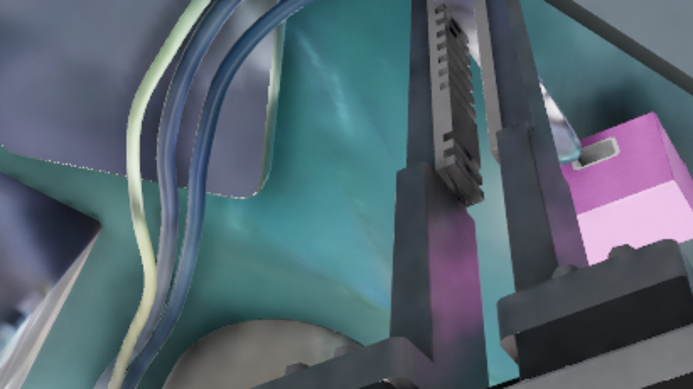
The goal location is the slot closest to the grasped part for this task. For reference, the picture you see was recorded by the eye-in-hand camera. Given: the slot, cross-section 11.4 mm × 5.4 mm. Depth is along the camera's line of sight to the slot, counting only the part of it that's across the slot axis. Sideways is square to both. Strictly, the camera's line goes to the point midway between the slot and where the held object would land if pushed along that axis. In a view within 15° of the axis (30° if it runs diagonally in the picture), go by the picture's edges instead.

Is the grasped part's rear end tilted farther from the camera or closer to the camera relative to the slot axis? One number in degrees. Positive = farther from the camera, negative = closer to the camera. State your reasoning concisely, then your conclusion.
Leading end at (569,158)
50 mm back along its center line: (488,39)
If it were straight, that would be at (487,45)
The difference has a component of 4.4 px farther from the camera
At about 2.87 px/mm, that's 4.4 / 2.87 = 1.5 mm
Its rear end leans asin(1.5 / 50) = 2° that way, so its leading end points closer to the camera
Answer: 2

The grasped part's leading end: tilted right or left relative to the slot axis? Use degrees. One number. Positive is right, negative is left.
-1

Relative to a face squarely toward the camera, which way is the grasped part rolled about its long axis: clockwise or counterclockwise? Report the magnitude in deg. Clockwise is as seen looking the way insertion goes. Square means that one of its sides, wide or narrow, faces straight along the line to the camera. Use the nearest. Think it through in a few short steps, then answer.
Across its leading end, its midline runs from (556,163) to (582,153)
Square to the camera, that would run from (558,166) to (581,150)
So it's rolled about 19° clockwise
Answer: clockwise, 19°

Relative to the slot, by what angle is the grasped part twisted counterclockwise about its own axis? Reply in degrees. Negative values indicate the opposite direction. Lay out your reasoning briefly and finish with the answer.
Across its leading end, its midline runs from (556,163) to (582,153)
Matched to the slot, that would run from (556,163) to (582,153)
So it's rolled about 0°
Answer: 0
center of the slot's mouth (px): (594,153)
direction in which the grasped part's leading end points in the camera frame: [0.40, 0.60, 0.69]
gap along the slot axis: 1.9 mm
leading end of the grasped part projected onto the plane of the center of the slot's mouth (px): (572,162)
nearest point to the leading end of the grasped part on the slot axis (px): (591,149)
